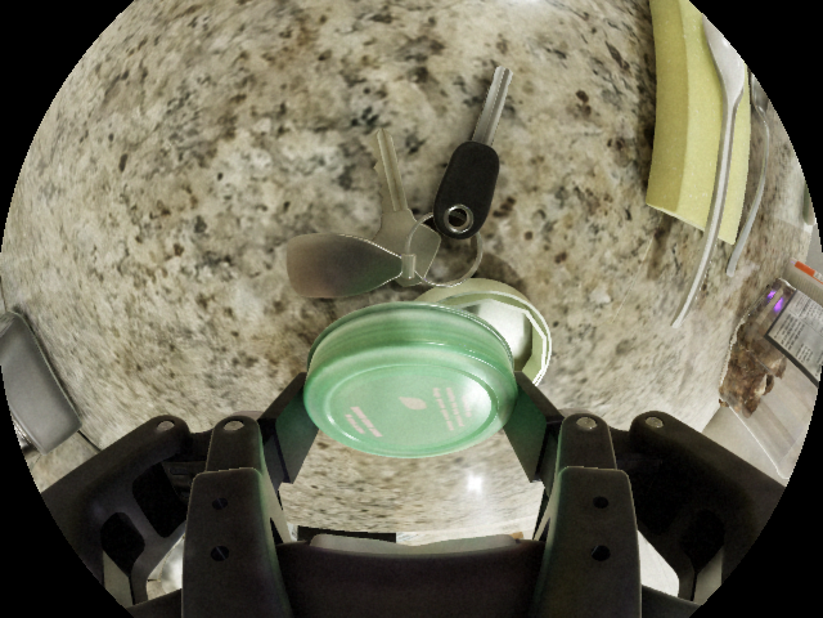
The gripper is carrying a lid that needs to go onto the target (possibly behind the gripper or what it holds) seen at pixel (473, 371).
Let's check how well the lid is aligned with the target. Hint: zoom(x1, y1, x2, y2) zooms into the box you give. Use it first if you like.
zoom(210, 120, 640, 550)
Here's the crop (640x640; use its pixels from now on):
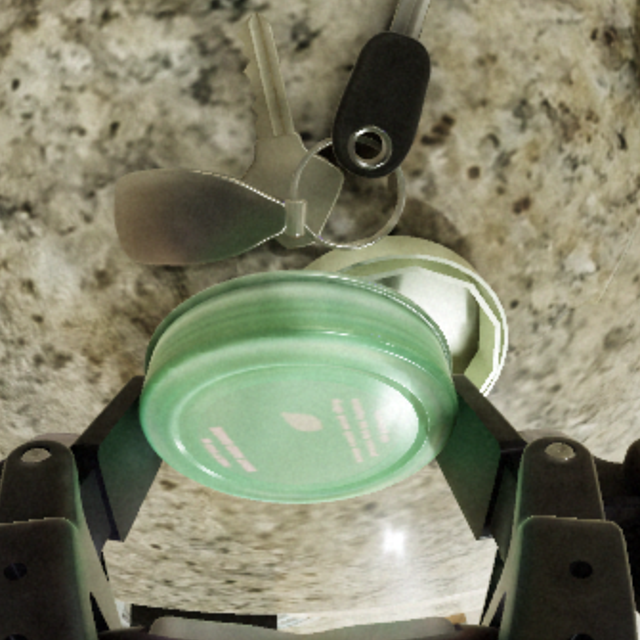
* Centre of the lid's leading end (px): (298, 392)
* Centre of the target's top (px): (392, 375)
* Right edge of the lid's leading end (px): (450, 368)
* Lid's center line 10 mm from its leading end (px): (298, 428)
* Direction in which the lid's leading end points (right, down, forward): [-0.01, -0.62, 0.79]
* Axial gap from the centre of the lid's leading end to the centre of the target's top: 8.4 mm
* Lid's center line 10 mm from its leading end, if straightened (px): (300, 423)
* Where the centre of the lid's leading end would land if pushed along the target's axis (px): (297, 370)

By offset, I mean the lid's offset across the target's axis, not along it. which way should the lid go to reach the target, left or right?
right

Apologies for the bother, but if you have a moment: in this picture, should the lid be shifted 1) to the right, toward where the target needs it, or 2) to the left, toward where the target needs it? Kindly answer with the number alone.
1

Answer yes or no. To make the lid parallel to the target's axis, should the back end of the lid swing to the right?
Yes

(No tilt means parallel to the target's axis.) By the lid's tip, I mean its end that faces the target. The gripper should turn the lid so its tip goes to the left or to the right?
So the tip goes to the left.

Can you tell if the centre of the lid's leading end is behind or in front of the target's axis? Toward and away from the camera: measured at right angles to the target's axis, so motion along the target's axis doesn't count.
In front

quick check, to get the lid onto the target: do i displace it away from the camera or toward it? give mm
away from the camera, 8.3 mm

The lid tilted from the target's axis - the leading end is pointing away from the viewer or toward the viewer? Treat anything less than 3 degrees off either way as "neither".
Toward

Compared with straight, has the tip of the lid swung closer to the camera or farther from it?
closer
